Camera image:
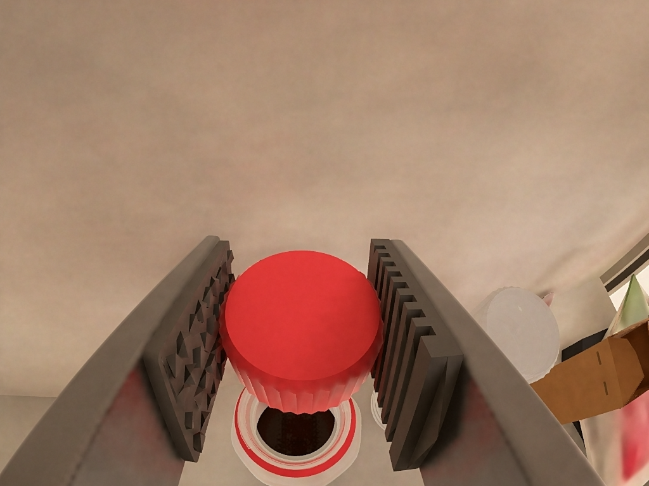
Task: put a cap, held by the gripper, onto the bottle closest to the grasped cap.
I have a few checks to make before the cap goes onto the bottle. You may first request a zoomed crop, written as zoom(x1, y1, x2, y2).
zoom(140, 146, 480, 486)
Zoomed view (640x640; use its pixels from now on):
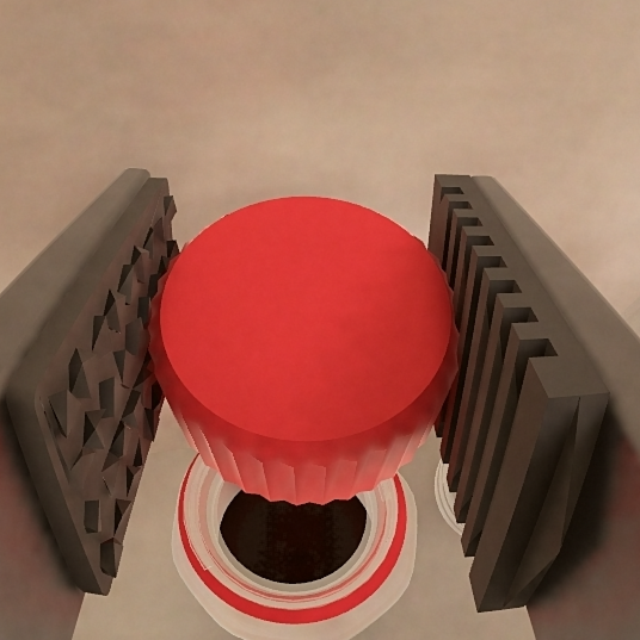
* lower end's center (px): [305, 380]
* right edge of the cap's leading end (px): [437, 381]
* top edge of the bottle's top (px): [293, 404]
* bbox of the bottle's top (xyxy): [185, 407, 396, 606]
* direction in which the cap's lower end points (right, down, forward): [-0.06, 0.70, 0.71]
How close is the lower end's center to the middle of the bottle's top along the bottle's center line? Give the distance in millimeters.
Can't tell exactly when looking along the axis: about 2 to 13 mm. A side view would help.
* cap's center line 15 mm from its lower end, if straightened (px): [307, 333]
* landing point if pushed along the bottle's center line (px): [305, 395]
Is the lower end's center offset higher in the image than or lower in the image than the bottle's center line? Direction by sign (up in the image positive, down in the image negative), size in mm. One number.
14
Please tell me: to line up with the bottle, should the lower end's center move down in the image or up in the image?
down
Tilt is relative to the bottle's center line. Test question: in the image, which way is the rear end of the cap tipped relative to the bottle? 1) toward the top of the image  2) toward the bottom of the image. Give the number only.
1
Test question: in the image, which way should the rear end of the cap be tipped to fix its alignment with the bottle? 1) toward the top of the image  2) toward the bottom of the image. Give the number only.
2
